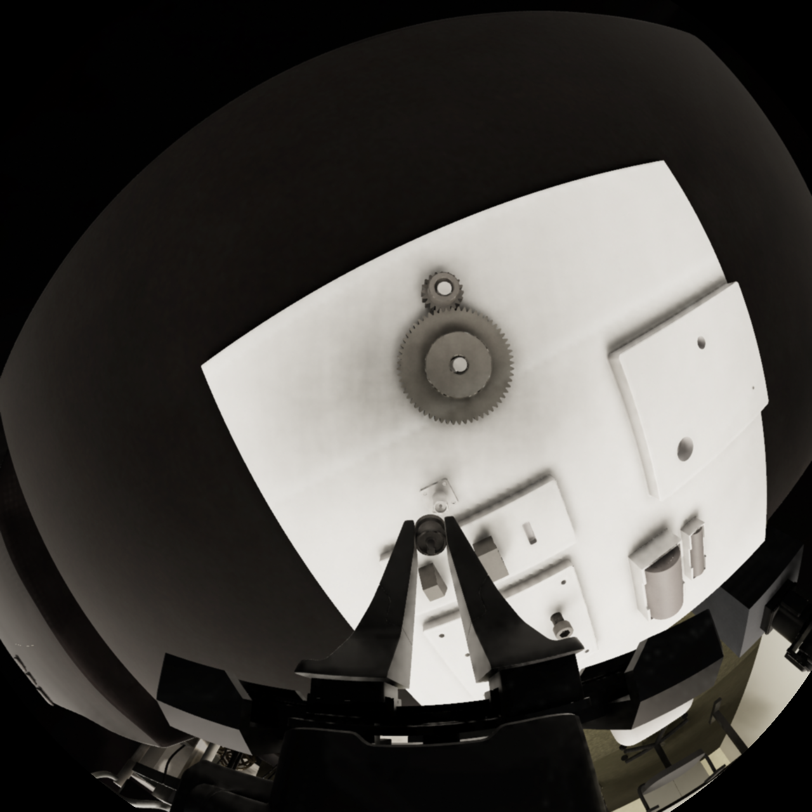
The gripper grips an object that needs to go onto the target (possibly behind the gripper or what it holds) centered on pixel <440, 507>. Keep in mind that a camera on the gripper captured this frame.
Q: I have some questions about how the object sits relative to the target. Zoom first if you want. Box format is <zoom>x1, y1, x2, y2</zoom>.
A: <zoom>380, 480, 480, 580</zoom>
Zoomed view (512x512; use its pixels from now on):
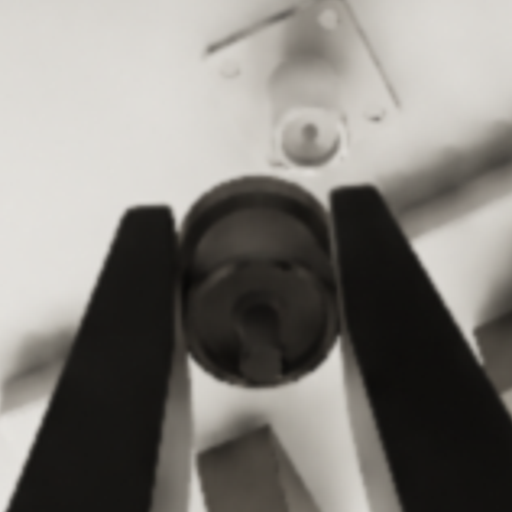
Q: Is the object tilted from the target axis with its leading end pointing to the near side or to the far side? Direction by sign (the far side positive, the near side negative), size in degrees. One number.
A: 0
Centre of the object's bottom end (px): (256, 245)
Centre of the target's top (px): (310, 141)
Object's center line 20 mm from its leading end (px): (262, 353)
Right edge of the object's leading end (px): (336, 236)
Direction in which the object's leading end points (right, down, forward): [0.04, -0.10, 0.99]
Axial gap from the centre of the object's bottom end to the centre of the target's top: 25 mm
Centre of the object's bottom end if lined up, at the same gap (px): (325, 243)
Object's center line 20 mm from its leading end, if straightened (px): (263, 352)
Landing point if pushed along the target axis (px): (249, 142)
